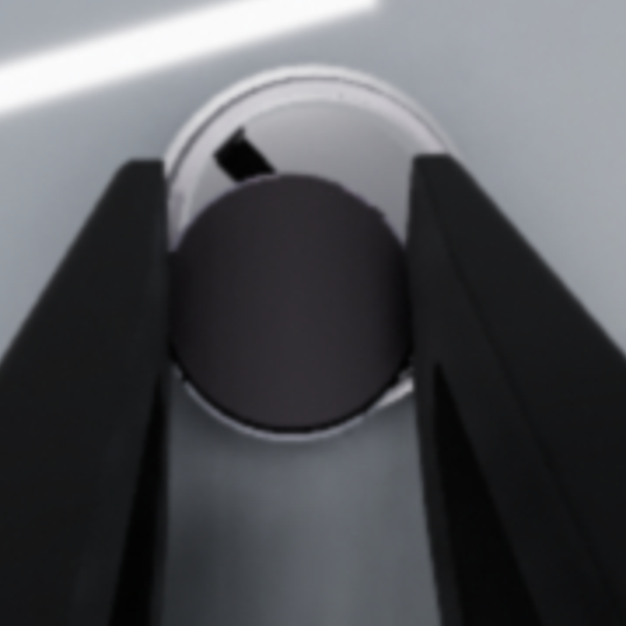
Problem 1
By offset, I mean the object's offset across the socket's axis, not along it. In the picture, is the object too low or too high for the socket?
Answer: It's too low in the picture.

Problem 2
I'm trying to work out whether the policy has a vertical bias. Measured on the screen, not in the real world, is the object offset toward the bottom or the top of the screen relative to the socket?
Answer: Bottom

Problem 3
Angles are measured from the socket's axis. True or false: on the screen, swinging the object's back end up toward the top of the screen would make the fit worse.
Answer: True

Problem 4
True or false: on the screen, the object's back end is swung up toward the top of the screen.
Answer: True

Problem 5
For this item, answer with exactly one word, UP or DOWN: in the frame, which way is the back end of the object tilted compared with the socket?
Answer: UP

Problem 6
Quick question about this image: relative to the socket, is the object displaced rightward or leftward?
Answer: It's displaced leftward.

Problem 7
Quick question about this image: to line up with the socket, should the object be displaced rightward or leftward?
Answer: It should be displaced rightward.
